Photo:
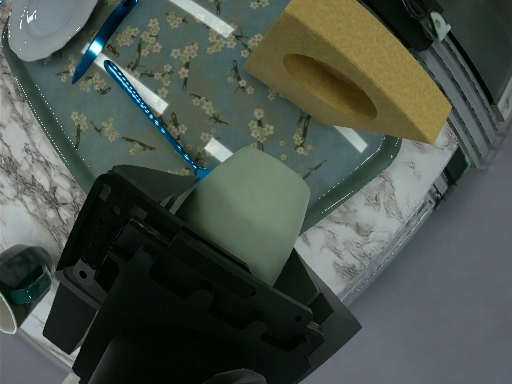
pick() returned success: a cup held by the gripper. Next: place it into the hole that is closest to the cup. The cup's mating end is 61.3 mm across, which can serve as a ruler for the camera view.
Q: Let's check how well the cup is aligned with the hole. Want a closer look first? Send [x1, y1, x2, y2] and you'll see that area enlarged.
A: [120, 20, 420, 320]
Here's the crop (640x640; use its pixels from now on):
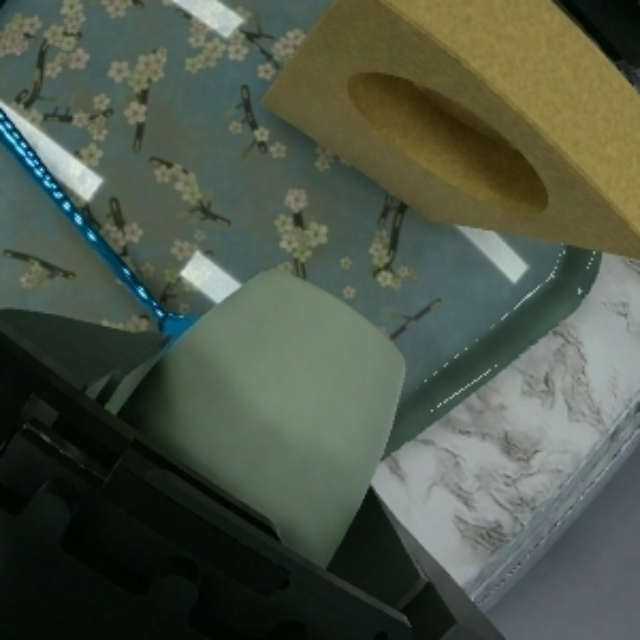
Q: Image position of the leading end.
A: (332, 322)
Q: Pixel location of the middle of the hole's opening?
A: (445, 146)
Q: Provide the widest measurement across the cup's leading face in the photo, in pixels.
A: 176 px
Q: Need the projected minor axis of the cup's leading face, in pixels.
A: 44 px
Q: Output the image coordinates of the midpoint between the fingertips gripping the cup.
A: (233, 449)
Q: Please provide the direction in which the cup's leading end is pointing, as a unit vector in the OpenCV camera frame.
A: [0.55, -0.82, 0.14]
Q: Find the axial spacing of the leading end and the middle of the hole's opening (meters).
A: 0.0575 m
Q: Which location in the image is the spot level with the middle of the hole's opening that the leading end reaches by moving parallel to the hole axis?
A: (440, 155)
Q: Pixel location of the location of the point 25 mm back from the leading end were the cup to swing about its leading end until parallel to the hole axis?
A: (284, 395)
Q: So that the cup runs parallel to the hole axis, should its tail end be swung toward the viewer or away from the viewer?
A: Away
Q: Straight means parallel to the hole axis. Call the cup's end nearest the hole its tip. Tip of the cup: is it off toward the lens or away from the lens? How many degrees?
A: Away from the lens, 18°
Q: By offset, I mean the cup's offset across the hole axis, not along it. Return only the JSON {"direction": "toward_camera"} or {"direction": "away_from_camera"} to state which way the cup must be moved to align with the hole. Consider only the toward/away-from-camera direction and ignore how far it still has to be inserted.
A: {"direction": "toward_camera"}
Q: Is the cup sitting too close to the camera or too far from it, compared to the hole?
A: Too far
